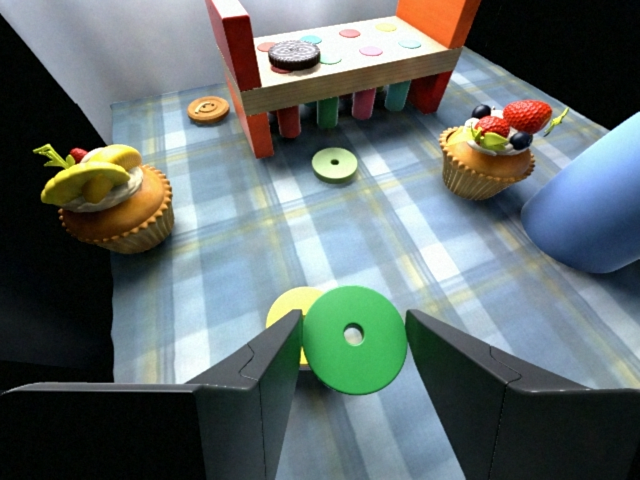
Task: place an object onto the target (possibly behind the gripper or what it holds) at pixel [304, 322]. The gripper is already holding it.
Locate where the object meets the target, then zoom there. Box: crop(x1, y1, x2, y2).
crop(230, 210, 500, 480)
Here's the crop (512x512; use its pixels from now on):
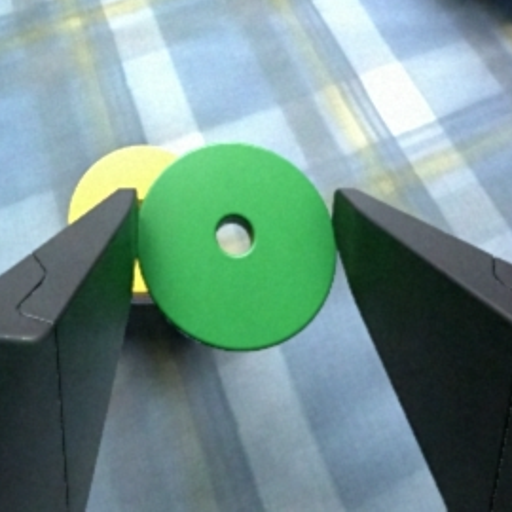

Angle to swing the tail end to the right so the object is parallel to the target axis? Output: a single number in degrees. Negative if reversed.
1

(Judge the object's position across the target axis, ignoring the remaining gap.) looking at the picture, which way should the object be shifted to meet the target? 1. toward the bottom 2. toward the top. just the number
2

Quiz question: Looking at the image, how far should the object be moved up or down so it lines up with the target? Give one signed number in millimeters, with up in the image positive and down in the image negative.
+14.9 mm
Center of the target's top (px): (141, 213)
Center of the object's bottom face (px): (231, 242)
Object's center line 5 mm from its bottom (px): (233, 237)
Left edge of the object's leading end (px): (137, 242)
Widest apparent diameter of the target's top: 150 px
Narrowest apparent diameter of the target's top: 143 px
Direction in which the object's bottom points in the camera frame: [0.02, 0.54, 0.84]
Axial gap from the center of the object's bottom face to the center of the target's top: 31.0 mm
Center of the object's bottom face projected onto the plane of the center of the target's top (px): (219, 267)
